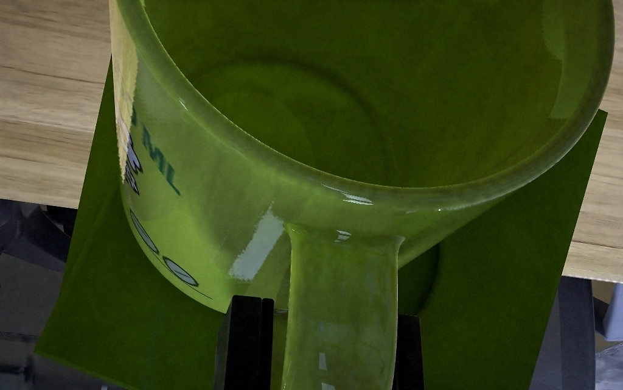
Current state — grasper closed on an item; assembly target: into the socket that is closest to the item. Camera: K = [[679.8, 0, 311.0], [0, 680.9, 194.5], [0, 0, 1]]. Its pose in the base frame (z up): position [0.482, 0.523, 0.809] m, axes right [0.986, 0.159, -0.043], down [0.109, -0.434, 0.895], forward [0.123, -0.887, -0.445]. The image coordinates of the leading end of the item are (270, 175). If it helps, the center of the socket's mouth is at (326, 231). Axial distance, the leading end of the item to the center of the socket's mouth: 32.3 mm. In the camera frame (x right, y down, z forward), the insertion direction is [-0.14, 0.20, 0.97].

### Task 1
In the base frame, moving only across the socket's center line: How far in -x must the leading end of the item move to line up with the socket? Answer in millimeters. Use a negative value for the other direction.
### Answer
-22.3
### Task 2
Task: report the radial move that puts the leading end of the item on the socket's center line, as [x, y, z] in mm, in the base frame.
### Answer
[22.3, -2.3, 8.8]
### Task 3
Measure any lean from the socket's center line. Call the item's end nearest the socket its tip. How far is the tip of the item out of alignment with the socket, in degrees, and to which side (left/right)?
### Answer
6 degrees, left
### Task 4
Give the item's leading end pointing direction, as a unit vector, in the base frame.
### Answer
[-0.09, -0.99, -0.08]
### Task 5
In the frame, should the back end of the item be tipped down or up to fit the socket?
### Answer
down
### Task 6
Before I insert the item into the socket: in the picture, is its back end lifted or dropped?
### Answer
Lifted
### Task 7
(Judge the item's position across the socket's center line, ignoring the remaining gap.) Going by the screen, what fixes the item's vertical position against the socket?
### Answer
Bring it lower
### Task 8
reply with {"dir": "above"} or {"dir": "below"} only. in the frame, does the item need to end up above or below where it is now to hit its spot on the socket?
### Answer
{"dir": "below"}
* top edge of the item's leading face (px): (268, 49)
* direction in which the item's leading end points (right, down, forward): [-0.25, 0.35, 0.91]
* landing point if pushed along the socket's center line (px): (262, 197)
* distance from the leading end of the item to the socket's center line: 24.1 mm
